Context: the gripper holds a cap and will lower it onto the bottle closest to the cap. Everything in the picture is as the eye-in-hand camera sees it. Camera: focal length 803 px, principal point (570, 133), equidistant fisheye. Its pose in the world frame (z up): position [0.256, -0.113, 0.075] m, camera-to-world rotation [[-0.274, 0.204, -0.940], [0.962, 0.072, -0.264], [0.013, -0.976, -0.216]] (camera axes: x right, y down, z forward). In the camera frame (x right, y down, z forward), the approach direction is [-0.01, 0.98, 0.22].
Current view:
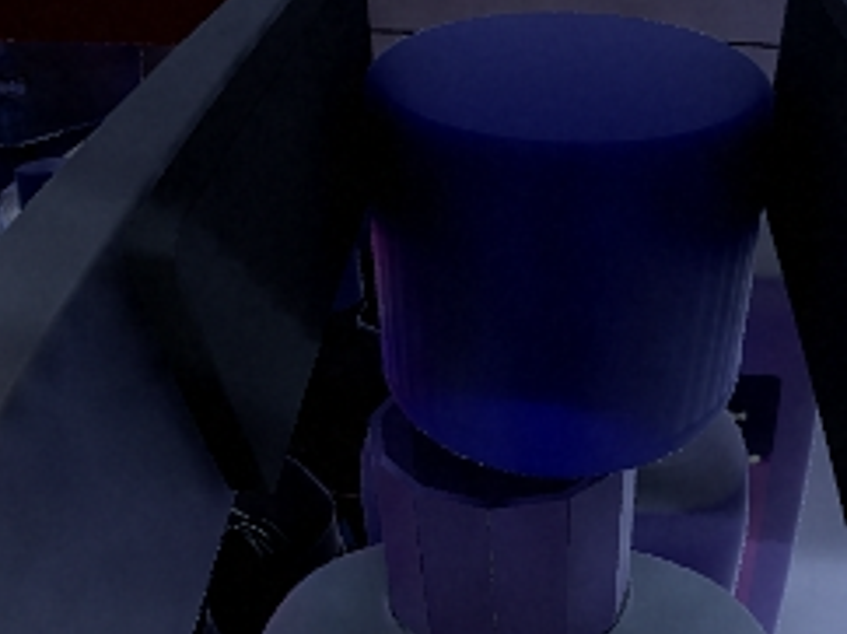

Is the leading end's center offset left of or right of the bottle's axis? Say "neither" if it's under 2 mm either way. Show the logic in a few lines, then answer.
Leading end at (561, 347), bottle at (500, 424)
Gap along the axis ≈ 13.4 mm
Pushed straight on, it lands at (560, 446)
Its miss has a component of 59.1 px right
Scale that way ≈ 8.34 px/mm
Offset = 59.1 / 8.34 = 7.1 mm
So: right
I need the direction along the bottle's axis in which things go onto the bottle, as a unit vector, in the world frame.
[0.00, 0.00, -1.00]
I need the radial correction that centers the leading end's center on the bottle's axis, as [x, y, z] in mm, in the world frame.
[-2.2, -8.2, 0.0]
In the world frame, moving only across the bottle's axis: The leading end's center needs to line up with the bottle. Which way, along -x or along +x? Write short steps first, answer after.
Move right ≈ -7.1 mm, along [-0.32, 0.95, 0.00]
Move farther from the camera ≈ 4.7 mm, along [-0.95, -0.32, 0.00]
x: -7.1 × -0.32 + 4.7 × -0.95 = -2.2 mm
So: -x
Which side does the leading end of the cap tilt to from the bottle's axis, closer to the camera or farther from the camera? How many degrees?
farther, 11 degrees
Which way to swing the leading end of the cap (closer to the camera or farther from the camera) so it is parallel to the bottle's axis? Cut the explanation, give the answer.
closer
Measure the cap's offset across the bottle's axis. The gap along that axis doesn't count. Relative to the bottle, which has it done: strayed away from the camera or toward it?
toward
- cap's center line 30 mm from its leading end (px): (568, 91)
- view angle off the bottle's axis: 57 degrees
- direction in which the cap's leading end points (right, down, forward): [-0.03, 0.92, 0.40]
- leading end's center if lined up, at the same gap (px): (498, 328)
